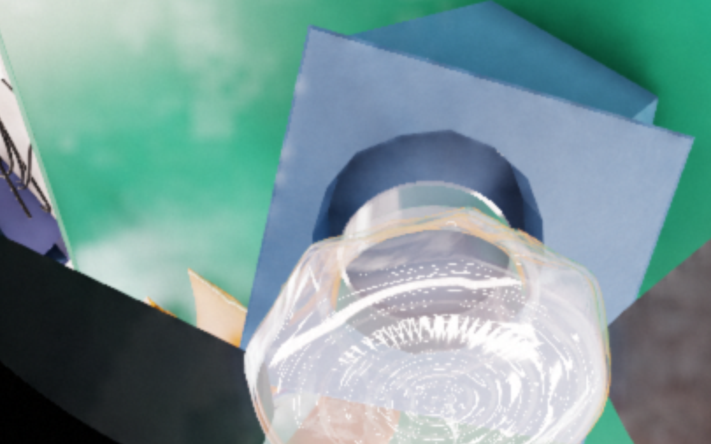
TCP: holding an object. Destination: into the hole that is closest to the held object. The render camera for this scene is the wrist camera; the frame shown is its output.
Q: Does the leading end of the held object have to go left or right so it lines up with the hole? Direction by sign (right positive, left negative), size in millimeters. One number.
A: 1
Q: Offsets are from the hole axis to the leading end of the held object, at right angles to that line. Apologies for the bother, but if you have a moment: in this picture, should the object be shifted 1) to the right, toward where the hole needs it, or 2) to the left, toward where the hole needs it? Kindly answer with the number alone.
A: 1
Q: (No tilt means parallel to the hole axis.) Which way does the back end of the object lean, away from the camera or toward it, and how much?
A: Away from the camera, 18 degrees.
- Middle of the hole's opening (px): (430, 247)
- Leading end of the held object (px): (428, 258)
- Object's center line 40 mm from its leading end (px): (437, 396)
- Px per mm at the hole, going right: 4.0
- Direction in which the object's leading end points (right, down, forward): [-0.10, -0.51, 0.85]
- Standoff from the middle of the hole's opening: 8 mm
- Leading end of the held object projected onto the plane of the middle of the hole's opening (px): (427, 247)
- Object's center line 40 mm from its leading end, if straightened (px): (434, 335)
